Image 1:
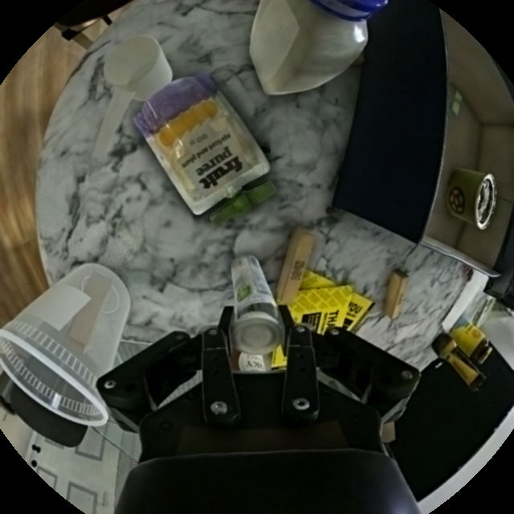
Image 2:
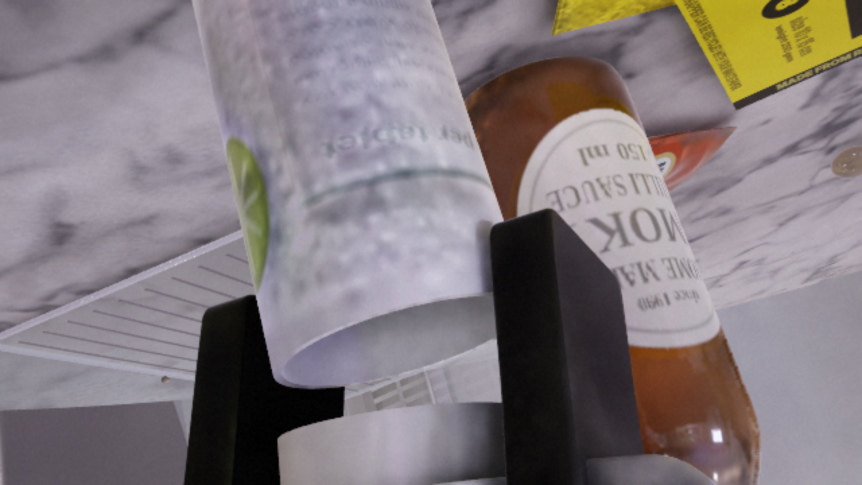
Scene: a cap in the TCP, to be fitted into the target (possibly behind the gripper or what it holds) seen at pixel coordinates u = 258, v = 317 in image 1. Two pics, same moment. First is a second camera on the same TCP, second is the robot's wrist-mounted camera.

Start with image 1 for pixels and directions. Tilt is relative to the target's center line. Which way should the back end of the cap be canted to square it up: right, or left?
It should be canted right.
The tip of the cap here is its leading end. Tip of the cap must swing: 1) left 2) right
1
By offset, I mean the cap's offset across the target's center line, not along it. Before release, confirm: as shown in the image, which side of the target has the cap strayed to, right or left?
Left
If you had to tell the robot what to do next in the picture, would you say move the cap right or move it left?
I'd say move it right.
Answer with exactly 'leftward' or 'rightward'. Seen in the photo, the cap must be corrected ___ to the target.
rightward
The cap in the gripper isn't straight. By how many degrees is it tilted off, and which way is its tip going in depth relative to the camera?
4.0°, tip away from the camera
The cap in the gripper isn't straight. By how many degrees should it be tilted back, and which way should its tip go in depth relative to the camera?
4.0°, tip toward the camera
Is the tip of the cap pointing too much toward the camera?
No
